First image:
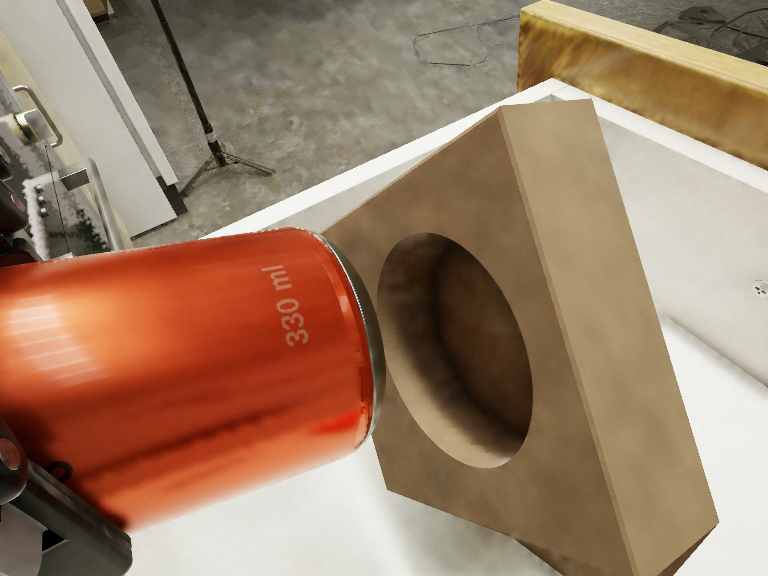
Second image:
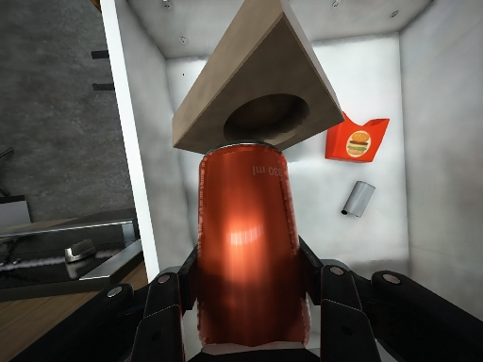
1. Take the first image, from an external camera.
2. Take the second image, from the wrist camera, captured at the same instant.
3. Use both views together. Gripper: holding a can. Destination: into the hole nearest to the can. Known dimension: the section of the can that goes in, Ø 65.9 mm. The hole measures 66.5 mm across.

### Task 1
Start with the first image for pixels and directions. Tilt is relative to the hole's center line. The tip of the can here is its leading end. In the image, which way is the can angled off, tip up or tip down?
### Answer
Tip down

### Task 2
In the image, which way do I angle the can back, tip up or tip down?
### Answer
Tip up

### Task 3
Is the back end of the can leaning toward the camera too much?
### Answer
No

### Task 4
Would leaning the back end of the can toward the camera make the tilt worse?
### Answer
No

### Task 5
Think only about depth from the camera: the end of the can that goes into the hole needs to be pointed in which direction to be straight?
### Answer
Away from the camera

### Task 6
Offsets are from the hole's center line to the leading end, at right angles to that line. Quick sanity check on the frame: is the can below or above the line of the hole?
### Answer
Above

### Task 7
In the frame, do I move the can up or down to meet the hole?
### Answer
down

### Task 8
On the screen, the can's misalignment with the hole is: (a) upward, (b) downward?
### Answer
(a) upward

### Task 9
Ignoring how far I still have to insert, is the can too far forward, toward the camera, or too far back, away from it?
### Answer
It's too far back.

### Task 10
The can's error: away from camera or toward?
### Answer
Away from the camera.

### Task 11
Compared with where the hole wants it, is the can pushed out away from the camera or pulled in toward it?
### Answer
Pushed out
